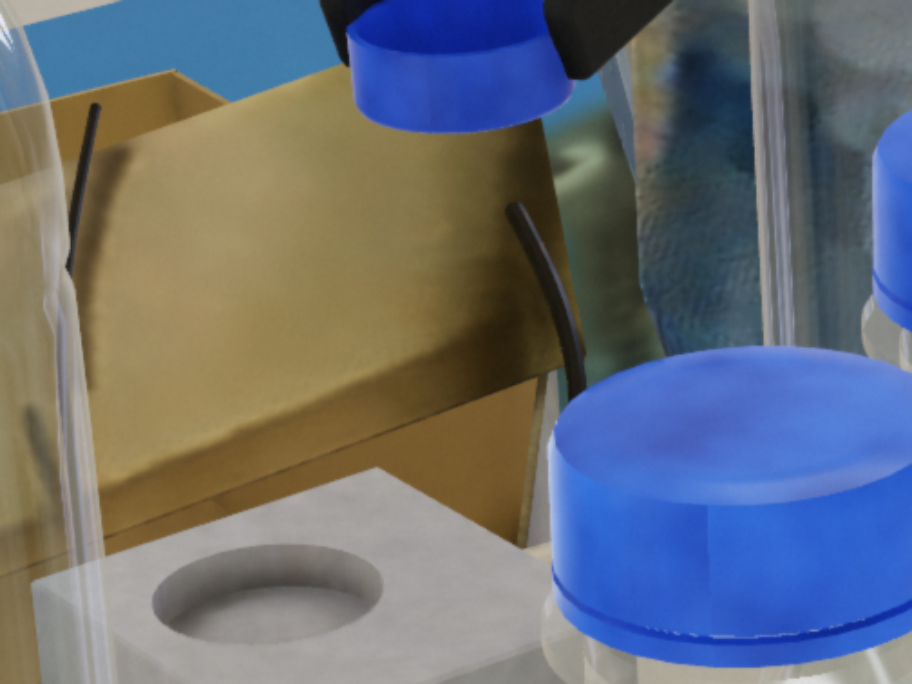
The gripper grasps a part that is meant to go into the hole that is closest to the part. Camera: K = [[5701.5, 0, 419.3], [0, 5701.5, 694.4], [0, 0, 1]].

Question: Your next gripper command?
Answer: Move the part 31.9 mm left and 7.0 mm away from the camera. Then guide it straight in.
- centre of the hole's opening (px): (267,593)
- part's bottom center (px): (465,100)
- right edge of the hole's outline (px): (384,584)
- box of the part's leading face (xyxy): [355, 64, 576, 138]
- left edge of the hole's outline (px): (151,603)
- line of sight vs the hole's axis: 65°
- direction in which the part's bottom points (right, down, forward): [0.08, 0.91, 0.41]
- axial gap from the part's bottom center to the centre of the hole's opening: 72.0 mm
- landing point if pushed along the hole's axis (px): (501,596)
